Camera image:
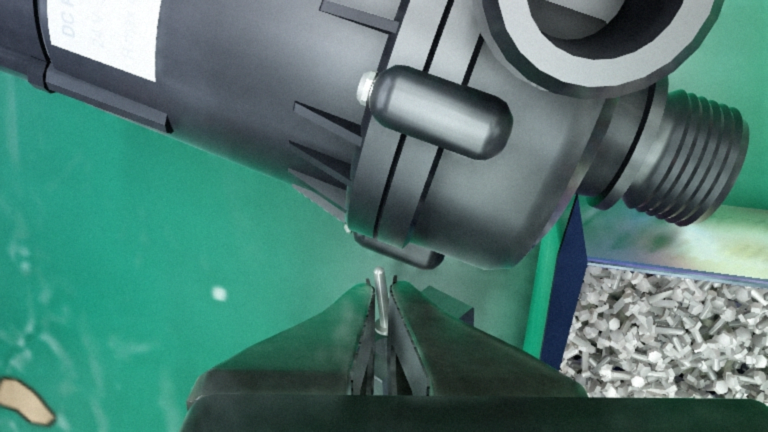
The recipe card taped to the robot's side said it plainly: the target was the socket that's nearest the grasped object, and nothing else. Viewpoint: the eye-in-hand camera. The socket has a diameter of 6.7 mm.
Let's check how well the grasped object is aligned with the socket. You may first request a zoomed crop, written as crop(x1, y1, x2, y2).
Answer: crop(310, 240, 460, 390)
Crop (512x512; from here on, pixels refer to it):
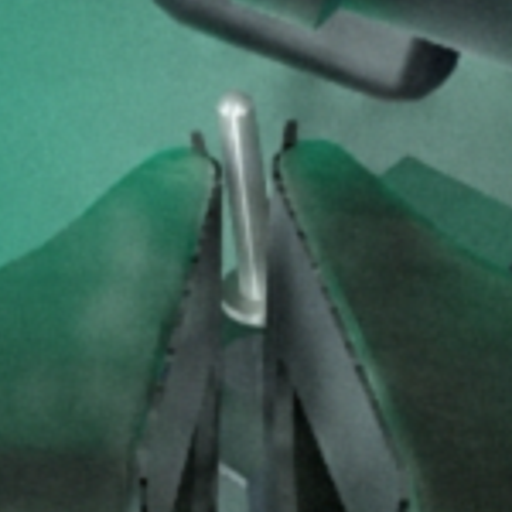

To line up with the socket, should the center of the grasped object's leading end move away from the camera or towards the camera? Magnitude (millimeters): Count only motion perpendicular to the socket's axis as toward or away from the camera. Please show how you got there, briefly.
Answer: Leading end at (264, 309), socket at (263, 364)
Gap along the axis ≈ 3.8 mm
Pushed straight in, it lands at (266, 348)
Its miss has a component of 14.9 px away from the camera
Scale that way ≈ 9.33 px/mm
Offset = 14.9 / 9.33 = 1.6 mm
=> 1.6 mm towards

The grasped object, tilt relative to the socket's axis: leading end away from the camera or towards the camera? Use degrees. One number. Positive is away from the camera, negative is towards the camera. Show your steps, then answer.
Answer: If it were straight, the grasped object would be seen about 49° from end-on
It's seen about 48° from end-on
Its rear end leans 49 - 48 = 1° towards the camera, so its leading end points away from the camera
=> 1

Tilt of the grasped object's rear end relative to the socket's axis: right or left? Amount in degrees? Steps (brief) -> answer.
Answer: Leading end at (264, 309)
20 mm back along its center line: (233, 89)
If it were straight, that would be at (250, 84)
The difference has a component of 17.8 px left
At about 14.71 px/mm, that's 17.8 / 14.71 = 1.2 mm
Its rear end leans asin(1.2 / 20) = 3° that way, so its leading end points right
=> 3° left
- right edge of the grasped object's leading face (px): (304, 305)
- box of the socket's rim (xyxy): [217, 332, 309, 396]
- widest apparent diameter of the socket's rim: 93 px
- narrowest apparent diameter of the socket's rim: 63 px
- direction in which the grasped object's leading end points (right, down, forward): [0.11, 0.84, 0.53]
